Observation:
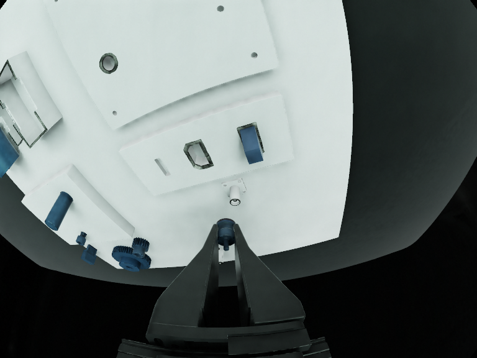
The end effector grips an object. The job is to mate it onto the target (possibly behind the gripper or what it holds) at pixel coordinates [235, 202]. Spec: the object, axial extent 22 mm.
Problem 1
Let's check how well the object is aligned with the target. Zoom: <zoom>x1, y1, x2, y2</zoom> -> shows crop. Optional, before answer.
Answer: <zoom>170, 170, 270, 270</zoom>
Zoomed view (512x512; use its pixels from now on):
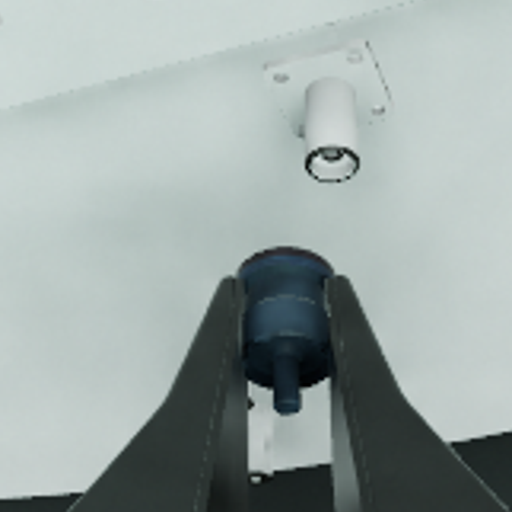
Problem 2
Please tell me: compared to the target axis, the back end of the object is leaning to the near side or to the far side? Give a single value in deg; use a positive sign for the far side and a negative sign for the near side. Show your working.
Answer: Leading end at [285, 278]
20 mm back along its center line: [287, 397]
If it were straight, that would be at [285, 407]
The difference has a component of 9.0 px to the near side
At about 3.53 px/mm, that's 9.0 / 3.53 = 2.5 mm
Its back end leans asin(2.5 / 20) = 7° that way, so its leading end points to the far side
=> -7
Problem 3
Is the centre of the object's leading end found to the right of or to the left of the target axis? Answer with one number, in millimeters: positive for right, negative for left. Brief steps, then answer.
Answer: Leading end at [285, 278], target at [332, 166]
Gap along the axis ≈ 19.7 mm
Pushed straight on, it lands at [286, 169]
Its miss has a component of 46.2 px left
Scale that way ≈ 6.62 px/mm
Offset = 46.2 / 6.62 = 7.0 mm
=> -7.0
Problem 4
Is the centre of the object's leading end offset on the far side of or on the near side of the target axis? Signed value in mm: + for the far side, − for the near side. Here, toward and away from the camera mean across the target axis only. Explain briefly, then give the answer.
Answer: Leading end at [285, 278], target at [332, 166]
Gap along the axis ≈ 19.7 mm
Pushed straight on, it lands at [286, 169]
Its miss has a component of 2.7 px to the far side
Scale that way ≈ 4.26 px/mm
Offset = 2.7 / 4.26 = 0.6 mm
=> 0.6
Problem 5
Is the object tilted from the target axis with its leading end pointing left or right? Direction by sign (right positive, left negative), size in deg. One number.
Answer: -1
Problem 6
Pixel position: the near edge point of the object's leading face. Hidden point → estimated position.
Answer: [284, 244]
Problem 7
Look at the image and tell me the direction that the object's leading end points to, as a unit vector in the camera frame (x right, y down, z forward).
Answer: [-0.05, -0.59, 0.81]
